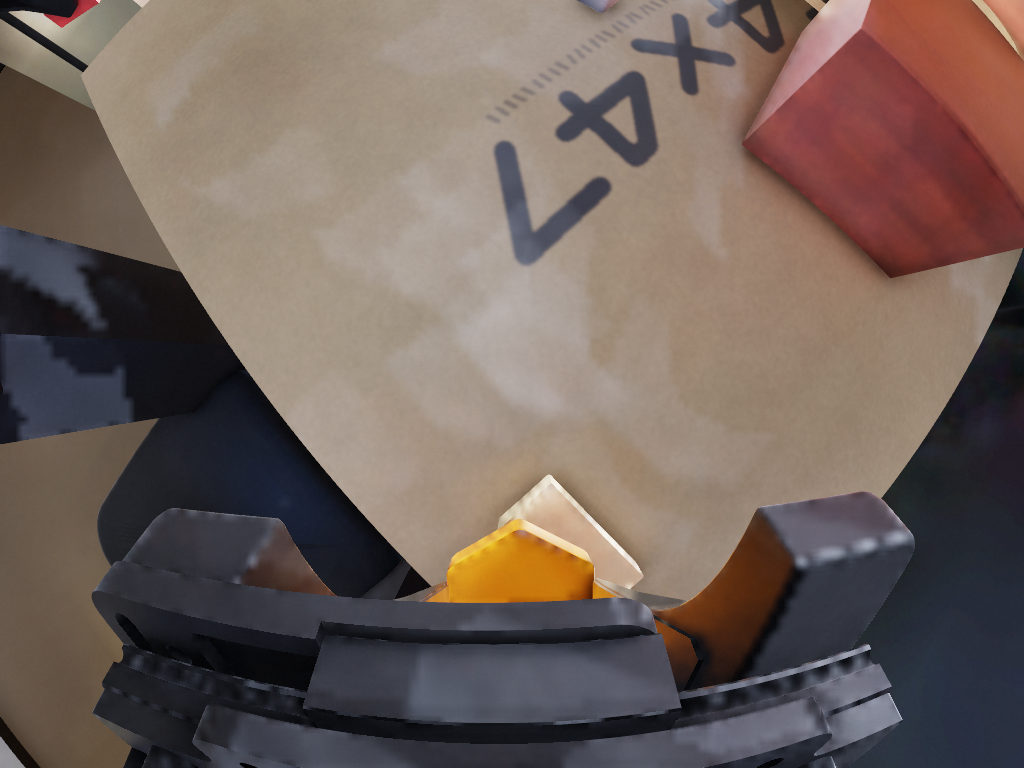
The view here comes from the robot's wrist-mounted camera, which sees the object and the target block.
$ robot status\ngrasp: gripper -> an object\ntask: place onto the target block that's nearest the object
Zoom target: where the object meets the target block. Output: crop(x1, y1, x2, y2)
crop(300, 348, 720, 768)
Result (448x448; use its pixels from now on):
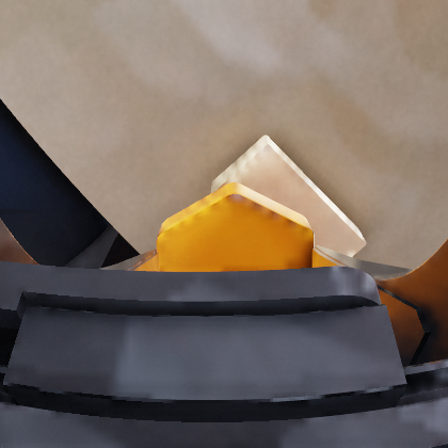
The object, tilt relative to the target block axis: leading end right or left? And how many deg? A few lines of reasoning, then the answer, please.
Leading end at [235, 258]
10 mm back along its center line: [236, 270]
If it were straight, that would be at [235, 273]
The difference has a component of 0.8 px right
At about 3.21 px/mm, that's 0.8 / 3.21 = 0.2 mm
Its tail end leans asin(0.2 / 10) = 1° that way, so its leading end points left
=> Left, 1 deg
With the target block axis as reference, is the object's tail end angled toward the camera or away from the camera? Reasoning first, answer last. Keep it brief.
If it were straight, the object would be seen about 27° from end-on
It's seen about 22° from end-on
Its tail end leans 27 - 22 = 5° toward the camera, so its leading end points away from the camera
=> Toward
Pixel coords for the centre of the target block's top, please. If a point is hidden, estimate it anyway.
[291, 221]
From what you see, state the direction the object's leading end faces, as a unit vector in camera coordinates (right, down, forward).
[0.00, 0.06, 1.00]
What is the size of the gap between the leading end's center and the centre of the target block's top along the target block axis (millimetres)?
22.7 mm
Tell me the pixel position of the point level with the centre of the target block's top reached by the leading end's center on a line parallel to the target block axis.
[234, 231]
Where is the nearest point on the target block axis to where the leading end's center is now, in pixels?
[299, 248]
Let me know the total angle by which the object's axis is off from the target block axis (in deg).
6 deg
